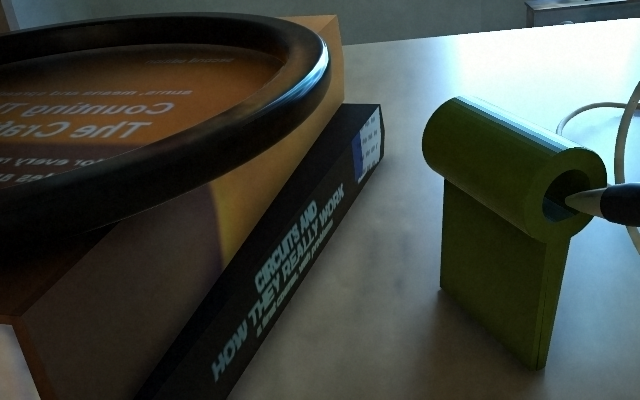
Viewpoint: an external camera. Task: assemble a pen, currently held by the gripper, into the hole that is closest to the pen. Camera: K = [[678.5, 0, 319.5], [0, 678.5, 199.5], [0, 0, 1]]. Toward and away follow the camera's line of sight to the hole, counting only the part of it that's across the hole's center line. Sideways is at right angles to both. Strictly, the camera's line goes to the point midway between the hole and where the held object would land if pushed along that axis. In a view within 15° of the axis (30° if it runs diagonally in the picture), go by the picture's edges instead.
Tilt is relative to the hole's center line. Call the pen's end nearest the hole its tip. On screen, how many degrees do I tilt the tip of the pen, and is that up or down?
17°, up

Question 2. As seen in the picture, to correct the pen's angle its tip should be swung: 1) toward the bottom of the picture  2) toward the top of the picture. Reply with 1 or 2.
2

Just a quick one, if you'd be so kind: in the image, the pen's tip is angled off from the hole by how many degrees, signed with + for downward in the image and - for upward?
+17°

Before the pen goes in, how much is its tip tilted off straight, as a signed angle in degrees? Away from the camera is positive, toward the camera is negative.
+12°

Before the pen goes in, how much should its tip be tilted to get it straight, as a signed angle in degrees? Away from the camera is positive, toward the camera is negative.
-12°
